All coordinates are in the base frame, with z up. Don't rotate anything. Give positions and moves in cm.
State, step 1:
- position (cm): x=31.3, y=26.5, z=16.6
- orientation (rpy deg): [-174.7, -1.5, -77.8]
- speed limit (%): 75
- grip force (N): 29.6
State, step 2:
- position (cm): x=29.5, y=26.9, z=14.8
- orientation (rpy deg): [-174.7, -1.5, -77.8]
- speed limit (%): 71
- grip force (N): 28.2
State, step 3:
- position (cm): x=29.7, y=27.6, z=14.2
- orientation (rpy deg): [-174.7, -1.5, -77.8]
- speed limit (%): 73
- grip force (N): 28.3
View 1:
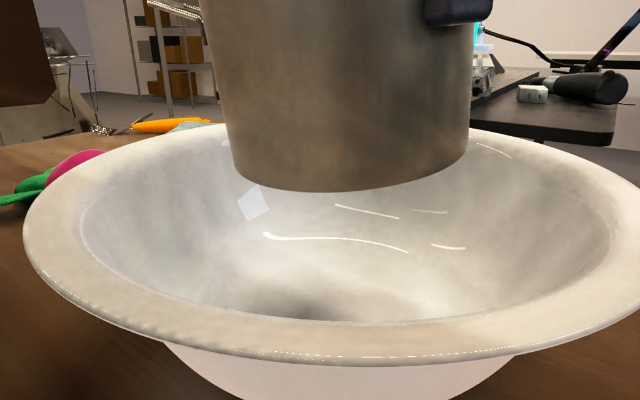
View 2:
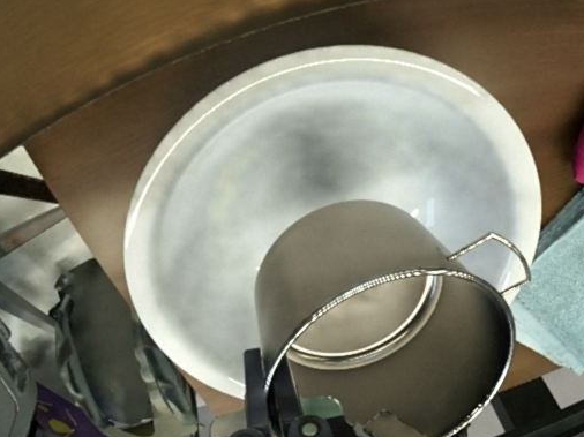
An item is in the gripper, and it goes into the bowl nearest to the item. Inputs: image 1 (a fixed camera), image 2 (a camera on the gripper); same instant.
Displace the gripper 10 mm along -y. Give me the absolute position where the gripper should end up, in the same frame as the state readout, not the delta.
x=29.7, y=26.6, z=14.2
